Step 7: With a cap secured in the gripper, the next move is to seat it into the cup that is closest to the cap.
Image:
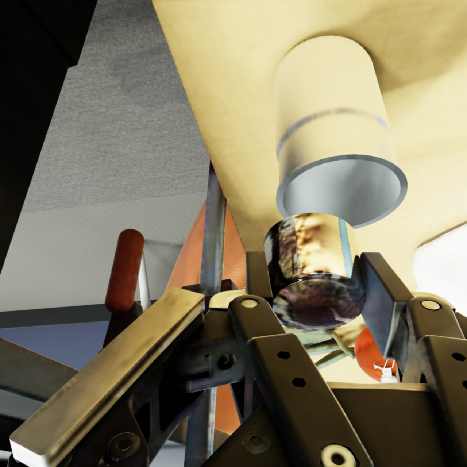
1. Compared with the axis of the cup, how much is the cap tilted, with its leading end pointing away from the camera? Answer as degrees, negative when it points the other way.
10

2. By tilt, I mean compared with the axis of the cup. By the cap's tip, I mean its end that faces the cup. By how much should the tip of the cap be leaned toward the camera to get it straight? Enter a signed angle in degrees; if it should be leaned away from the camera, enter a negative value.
10°

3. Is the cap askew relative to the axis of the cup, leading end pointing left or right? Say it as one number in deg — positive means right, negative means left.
0

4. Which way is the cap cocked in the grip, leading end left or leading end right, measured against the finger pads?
Right

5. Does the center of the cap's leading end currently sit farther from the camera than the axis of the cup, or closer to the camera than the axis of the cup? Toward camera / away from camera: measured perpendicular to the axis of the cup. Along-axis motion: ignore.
Closer

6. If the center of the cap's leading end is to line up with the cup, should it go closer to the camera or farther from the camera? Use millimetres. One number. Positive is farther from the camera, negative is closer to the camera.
9
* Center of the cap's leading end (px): (309, 243)
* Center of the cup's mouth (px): (339, 196)
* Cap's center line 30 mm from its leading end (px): (314, 305)
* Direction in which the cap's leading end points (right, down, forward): [0.05, -0.74, 0.67]
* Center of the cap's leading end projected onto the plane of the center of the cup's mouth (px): (304, 188)
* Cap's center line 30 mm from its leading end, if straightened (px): (316, 312)
